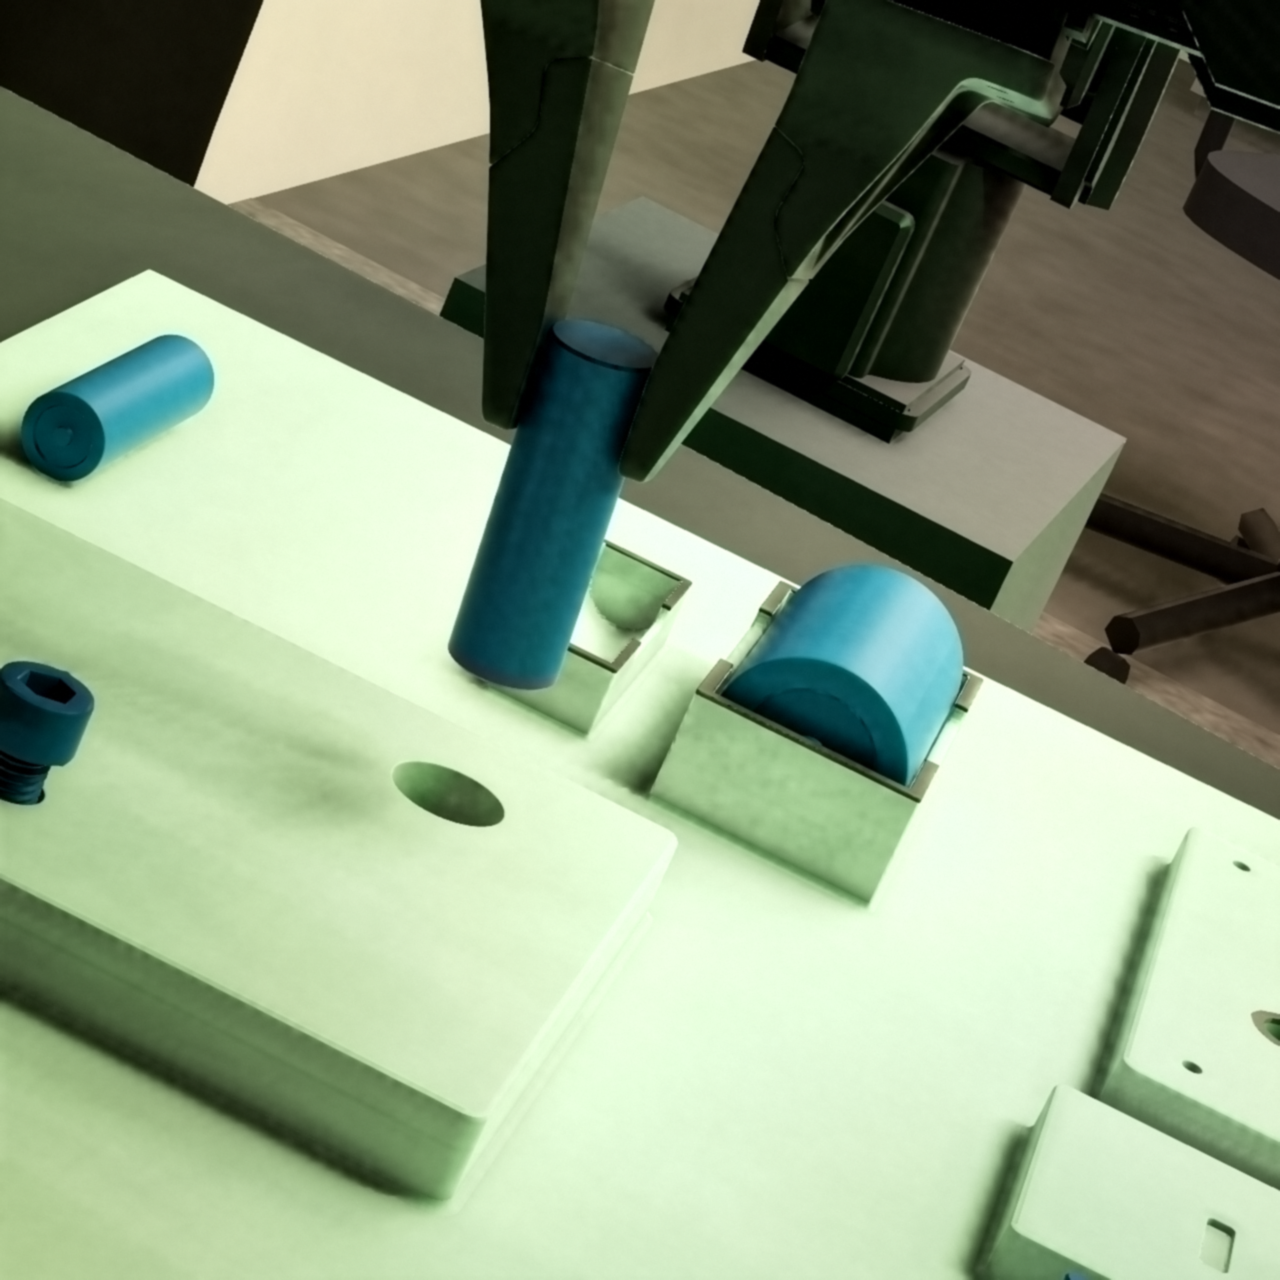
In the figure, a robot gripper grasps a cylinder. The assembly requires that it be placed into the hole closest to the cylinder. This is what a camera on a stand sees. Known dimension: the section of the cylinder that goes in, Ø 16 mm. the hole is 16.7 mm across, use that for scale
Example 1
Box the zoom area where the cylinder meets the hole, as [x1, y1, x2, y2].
[90, 150, 860, 920]
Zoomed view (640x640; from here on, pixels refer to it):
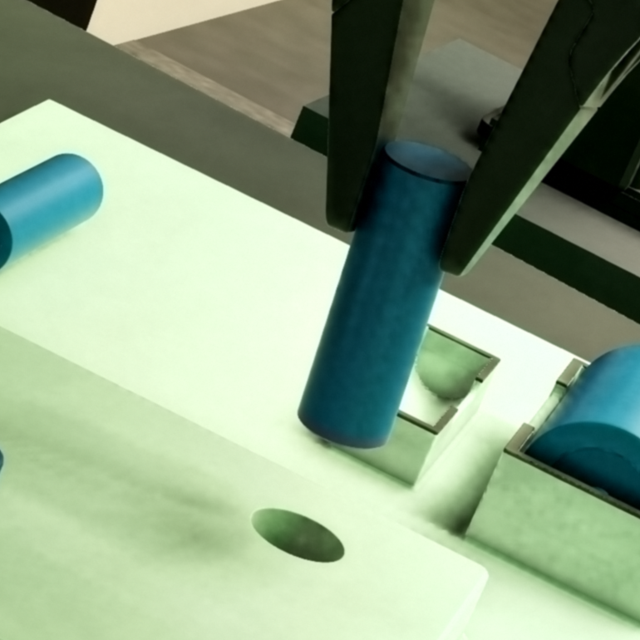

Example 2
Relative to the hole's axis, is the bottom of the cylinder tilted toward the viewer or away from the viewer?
Away

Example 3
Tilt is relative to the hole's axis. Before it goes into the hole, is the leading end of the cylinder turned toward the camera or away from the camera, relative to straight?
away

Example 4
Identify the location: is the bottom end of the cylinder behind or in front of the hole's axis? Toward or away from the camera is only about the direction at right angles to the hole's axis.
Behind

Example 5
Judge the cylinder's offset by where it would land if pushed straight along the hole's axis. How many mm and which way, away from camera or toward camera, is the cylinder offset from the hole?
1.6 mm away from the camera.

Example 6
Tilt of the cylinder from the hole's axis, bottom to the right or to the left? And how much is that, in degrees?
Right, 5 degrees

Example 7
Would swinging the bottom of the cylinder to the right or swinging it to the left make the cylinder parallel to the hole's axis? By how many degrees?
Left, 5 degrees

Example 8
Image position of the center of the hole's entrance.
[297, 534]

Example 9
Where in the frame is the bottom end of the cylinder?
[342, 427]

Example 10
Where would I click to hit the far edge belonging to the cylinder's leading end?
[349, 409]

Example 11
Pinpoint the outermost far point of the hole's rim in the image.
[305, 516]

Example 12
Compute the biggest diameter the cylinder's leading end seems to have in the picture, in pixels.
95 px

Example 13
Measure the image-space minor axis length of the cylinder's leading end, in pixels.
38 px

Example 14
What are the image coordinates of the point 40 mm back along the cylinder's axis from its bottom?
[412, 213]

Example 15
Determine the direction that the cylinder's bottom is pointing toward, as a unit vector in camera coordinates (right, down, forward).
[-0.30, 0.87, 0.39]

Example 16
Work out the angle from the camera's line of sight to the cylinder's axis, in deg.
66 degrees

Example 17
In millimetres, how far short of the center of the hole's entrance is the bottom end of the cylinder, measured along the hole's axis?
20.5 mm

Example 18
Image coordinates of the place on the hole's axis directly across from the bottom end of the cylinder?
[342, 431]

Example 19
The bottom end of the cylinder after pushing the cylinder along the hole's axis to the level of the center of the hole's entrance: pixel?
[297, 530]

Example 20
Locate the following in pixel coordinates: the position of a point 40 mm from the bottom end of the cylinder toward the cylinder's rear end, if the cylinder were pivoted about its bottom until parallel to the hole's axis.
[432, 218]
